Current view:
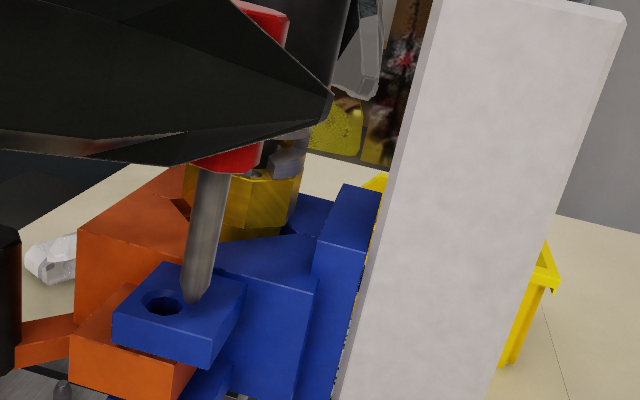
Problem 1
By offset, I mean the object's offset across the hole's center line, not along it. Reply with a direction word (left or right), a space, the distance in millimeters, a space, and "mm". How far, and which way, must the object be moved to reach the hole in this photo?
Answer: left 5.5 mm
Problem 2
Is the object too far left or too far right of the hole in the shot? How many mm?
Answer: Right, 5.5 mm
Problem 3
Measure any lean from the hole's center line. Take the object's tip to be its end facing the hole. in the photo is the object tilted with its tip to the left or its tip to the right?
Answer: left
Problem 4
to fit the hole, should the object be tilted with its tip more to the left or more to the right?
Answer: right
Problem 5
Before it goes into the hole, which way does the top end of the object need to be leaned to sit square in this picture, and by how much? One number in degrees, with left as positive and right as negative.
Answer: 2.7°
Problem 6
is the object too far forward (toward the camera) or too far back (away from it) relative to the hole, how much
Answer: too far forward, 1.3 mm
